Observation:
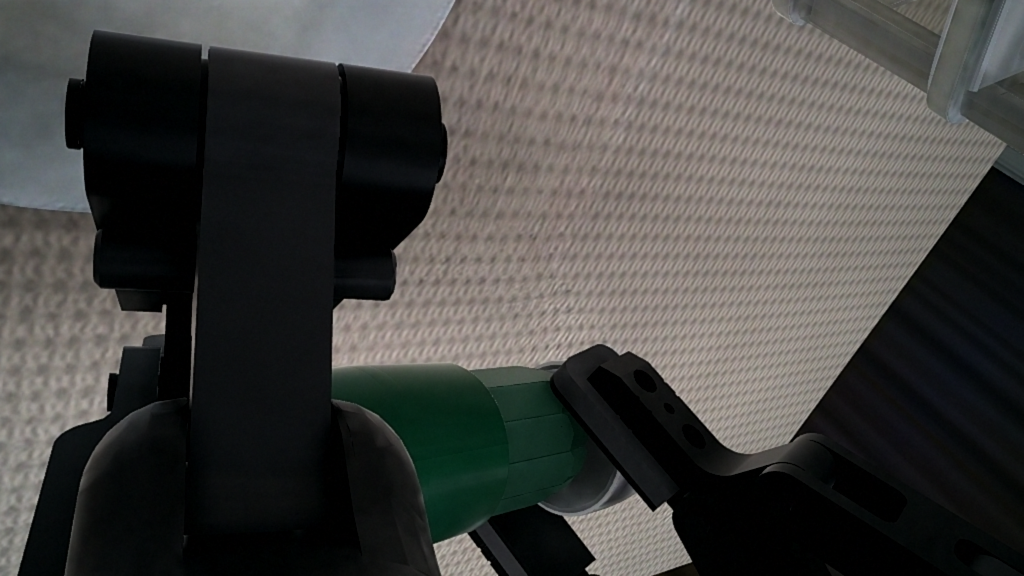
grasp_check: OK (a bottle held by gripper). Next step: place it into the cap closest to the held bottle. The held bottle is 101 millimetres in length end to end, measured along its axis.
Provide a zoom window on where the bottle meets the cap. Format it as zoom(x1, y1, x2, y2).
zoom(310, 206, 680, 576)
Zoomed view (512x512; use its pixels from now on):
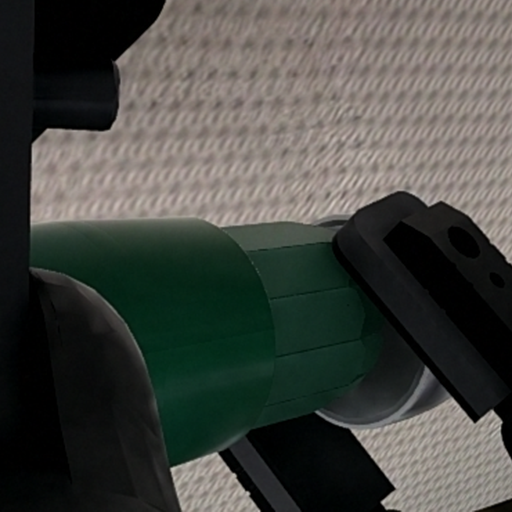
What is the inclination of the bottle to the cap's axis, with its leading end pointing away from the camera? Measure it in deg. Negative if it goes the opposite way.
0.2
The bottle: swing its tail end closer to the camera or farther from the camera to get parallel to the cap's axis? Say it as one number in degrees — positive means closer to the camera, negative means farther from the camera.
-0.2
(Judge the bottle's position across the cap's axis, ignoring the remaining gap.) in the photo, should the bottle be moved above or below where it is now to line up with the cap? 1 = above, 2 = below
2
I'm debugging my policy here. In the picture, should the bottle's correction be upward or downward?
Downward
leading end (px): (319, 310)
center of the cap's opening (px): (346, 321)
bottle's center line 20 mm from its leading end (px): (240, 324)
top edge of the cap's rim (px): (327, 227)
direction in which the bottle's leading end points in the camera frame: [0.67, 0.00, 0.74]
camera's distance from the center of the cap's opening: 22.4 cm
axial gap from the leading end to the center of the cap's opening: 6.5 mm
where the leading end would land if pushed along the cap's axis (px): (343, 306)
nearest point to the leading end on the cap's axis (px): (322, 326)
